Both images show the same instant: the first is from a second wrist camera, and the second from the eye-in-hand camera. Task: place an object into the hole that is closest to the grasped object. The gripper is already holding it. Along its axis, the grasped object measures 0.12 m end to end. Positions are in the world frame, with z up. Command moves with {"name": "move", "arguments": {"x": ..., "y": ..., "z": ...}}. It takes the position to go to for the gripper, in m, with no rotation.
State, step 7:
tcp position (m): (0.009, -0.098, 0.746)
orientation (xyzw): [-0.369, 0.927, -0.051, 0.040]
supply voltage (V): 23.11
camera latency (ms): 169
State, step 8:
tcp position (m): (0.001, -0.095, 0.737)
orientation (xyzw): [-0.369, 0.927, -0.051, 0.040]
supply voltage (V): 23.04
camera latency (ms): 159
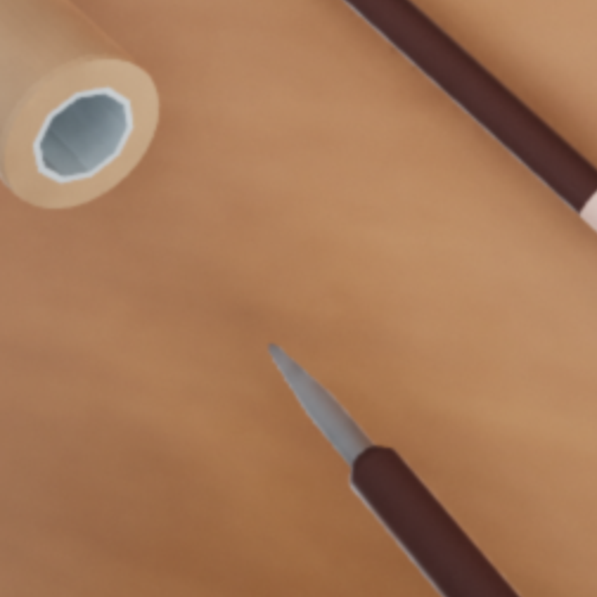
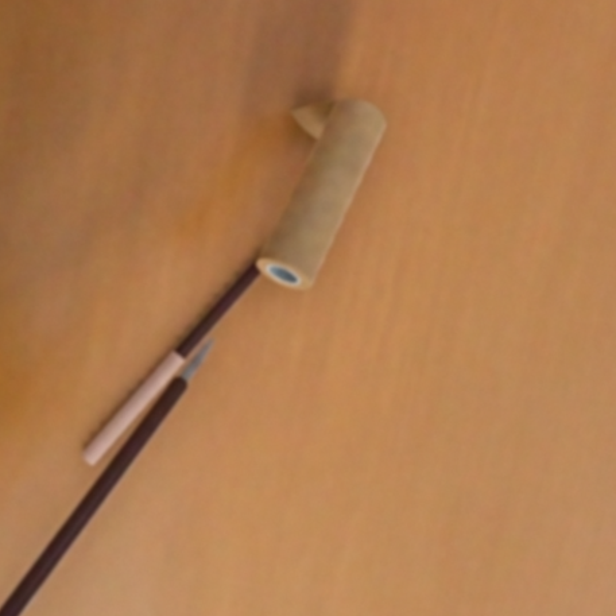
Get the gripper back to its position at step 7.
{"name": "move", "arguments": {"x": 0.009, "y": -0.098, "z": 0.746}}

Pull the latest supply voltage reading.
23.04 V
